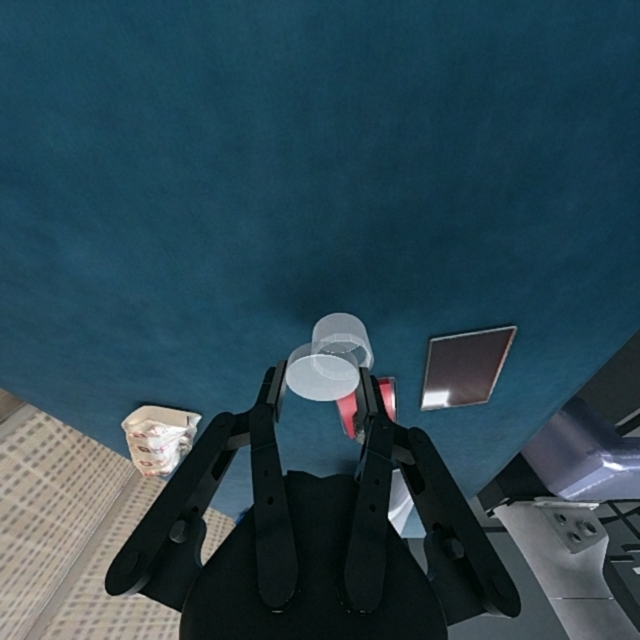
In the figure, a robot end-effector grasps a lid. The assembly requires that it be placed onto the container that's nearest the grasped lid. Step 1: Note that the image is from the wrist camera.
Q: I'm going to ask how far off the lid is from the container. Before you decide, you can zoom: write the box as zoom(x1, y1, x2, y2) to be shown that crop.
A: zoom(230, 240, 420, 430)
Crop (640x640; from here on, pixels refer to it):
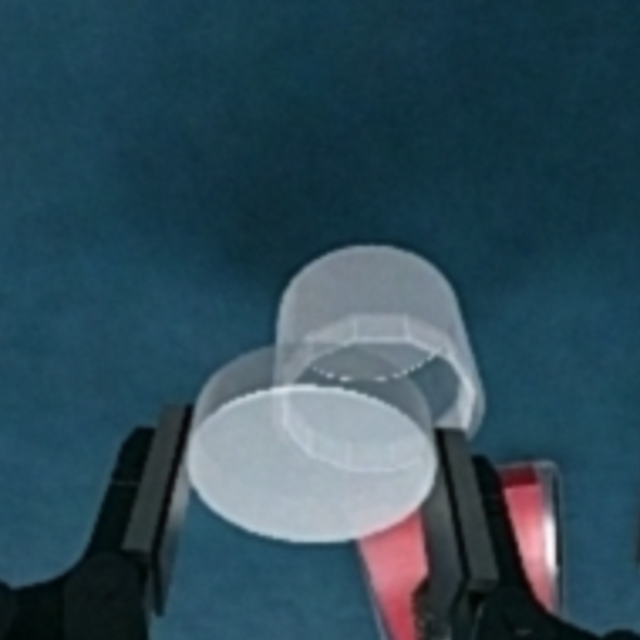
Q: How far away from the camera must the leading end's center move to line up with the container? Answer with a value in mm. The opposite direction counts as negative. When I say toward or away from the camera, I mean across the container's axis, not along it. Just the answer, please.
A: 4.7
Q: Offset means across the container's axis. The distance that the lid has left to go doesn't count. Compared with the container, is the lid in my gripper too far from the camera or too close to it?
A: It's too close to the camera.
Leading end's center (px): (312, 428)
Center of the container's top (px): (377, 409)
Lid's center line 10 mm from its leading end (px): (310, 465)
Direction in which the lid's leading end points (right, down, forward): [0.04, -0.59, 0.81]
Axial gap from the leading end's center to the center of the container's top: 9.4 mm
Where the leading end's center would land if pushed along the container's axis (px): (312, 398)
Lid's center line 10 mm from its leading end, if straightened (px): (311, 464)
